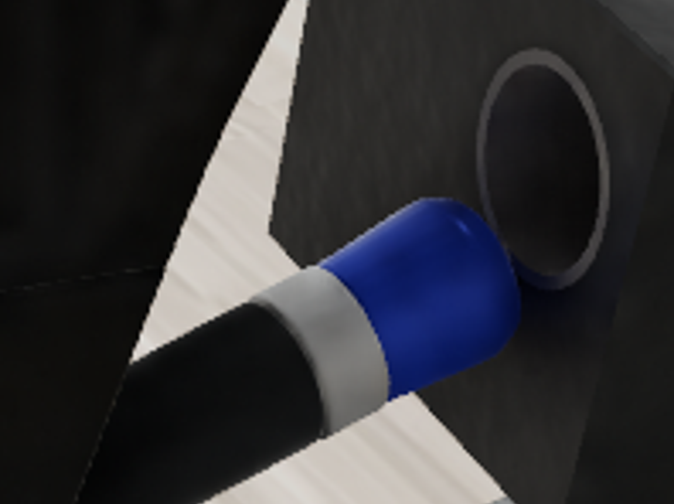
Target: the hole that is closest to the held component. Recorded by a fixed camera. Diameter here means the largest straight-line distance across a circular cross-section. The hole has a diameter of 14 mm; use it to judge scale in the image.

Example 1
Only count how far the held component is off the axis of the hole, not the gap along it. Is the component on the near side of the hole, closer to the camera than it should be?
No
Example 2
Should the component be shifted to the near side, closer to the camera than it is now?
Yes
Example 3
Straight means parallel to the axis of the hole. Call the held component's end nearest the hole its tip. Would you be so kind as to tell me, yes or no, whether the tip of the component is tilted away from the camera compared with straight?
No
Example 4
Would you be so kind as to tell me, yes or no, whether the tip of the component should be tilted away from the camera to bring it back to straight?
Yes
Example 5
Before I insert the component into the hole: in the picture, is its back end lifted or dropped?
Dropped
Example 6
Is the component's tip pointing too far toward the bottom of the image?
No
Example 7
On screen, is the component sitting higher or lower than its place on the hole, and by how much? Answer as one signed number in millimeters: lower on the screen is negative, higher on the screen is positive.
-5.7 mm
